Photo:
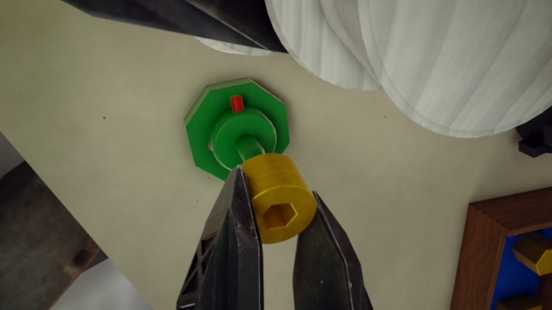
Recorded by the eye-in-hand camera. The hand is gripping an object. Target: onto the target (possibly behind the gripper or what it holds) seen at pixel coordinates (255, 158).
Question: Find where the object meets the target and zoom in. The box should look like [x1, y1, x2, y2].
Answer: [210, 130, 320, 240]
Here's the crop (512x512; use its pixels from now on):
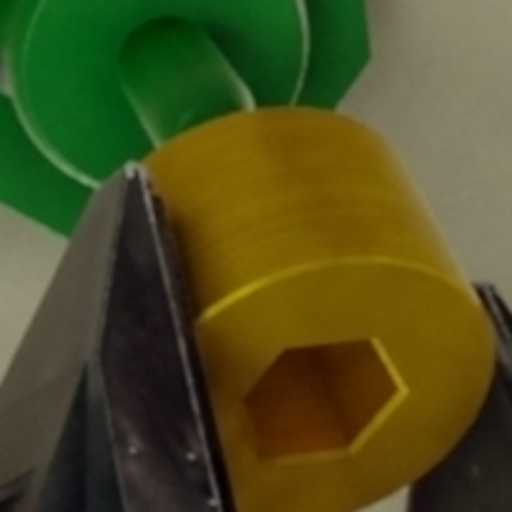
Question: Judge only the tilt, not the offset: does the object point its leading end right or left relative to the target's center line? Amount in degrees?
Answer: left, 1°
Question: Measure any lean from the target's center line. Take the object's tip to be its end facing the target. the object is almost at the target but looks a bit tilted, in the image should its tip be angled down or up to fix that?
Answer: its tip should be angled down.
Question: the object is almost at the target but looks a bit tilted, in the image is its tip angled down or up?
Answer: its tip is angled up.
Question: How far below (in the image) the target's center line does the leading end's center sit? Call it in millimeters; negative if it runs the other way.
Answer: 2
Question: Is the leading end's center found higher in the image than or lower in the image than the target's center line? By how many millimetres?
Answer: lower, 2 mm
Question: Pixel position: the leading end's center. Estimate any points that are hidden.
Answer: [252, 243]
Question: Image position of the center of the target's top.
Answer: [211, 133]
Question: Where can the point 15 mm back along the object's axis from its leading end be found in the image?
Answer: [310, 383]
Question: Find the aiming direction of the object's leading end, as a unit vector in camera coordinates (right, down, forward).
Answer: [-0.29, -0.59, 0.75]
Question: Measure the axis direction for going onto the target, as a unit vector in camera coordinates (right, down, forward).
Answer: [-0.29, -0.37, 0.89]
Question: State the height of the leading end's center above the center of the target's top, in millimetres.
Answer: 17 mm
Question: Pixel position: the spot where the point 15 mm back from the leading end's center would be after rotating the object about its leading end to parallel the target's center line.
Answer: [310, 337]
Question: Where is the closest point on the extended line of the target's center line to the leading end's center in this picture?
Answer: [264, 216]
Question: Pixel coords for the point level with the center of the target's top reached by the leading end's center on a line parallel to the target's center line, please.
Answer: [200, 158]
